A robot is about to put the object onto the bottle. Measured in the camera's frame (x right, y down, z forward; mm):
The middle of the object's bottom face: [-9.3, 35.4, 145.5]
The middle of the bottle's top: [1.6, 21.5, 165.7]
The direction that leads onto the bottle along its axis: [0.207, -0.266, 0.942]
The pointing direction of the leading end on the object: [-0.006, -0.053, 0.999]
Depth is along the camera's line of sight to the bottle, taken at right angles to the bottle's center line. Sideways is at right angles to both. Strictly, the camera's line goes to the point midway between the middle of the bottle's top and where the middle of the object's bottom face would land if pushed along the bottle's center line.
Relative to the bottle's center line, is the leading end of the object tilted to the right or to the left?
Left

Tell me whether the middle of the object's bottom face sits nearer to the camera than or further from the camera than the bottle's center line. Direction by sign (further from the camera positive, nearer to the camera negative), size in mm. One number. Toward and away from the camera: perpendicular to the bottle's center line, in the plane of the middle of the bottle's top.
9.7

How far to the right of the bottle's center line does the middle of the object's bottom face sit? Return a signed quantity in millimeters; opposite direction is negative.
-1.9

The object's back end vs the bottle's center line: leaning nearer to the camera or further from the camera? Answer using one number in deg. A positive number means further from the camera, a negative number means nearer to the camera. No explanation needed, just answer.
-17
